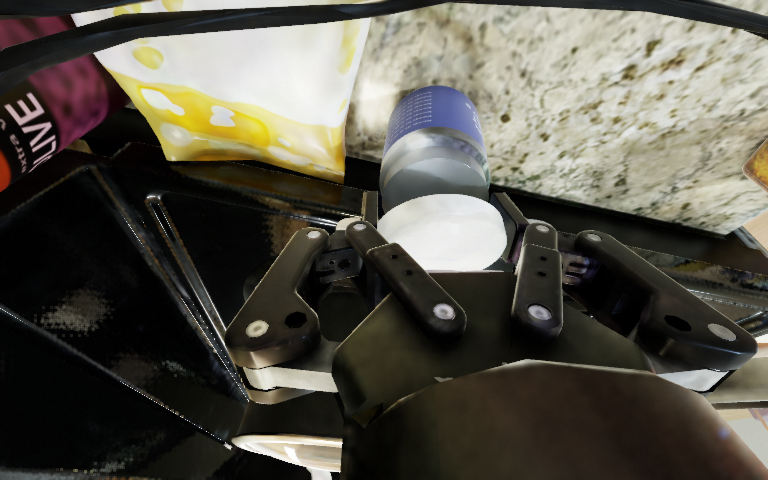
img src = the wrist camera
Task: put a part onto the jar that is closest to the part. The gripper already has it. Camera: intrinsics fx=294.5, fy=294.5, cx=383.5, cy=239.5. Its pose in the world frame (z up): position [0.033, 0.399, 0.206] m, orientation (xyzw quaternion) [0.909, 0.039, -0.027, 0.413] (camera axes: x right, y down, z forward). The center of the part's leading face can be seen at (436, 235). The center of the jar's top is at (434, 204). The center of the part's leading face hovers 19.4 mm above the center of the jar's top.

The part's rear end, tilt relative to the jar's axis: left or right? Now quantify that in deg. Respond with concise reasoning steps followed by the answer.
Leading end at (436, 235)
10 mm back along its center line: (438, 252)
If it were straight, that would be at (437, 250)
The difference has a component of 1.4 px right
At about 2.03 px/mm, that's 1.4 / 2.03 = 0.7 mm
Its rear end leans asin(0.7 / 10) = 4° that way, so its leading end points left
Answer: 4 degrees right

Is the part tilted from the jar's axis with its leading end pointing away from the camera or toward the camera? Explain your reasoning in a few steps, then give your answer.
Leading end at (436, 235)
10 mm back along its center line: (438, 252)
If it were straight, that would be at (437, 250)
The difference has a component of 2.0 px away from the camera
At about 1.26 px/mm, that's 2.0 / 1.26 = 1.6 mm
Its rear end leans asin(1.6 / 10) = 9° that way, so its leading end points toward the camera
Answer: toward

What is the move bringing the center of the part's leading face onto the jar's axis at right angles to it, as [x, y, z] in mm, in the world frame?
[-1.5, 4.3, 0.0]

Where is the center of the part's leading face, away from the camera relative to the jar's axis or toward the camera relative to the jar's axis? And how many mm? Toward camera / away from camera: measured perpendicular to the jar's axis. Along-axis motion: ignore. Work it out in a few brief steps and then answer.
Leading end at (436, 235), jar at (434, 204)
Gap along the axis ≈ 19.4 mm
Pushed straight on, it lands at (435, 210)
Its miss has a component of 5.9 px away from the camera
Scale that way ≈ 1.32 px/mm
Offset = 5.9 / 1.32 = 4.5 mm
Answer: 4.5 mm away

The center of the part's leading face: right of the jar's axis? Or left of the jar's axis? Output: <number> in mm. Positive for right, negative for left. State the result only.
0.6

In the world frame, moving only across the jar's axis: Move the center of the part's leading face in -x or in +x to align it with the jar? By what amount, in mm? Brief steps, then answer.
Move right ≈ -0.6 mm, along [0.98, 0.21, 0.00]
Move away from the camera ≈ -4.5 mm, along [0.21, -0.98, 0.00]
x: -0.6 × 0.98 + -4.5 × 0.21 = -1.5 mm
Answer: 1.5 mm -x

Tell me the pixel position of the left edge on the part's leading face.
(374, 242)

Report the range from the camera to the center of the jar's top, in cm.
16.7 cm

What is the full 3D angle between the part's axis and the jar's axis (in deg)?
10
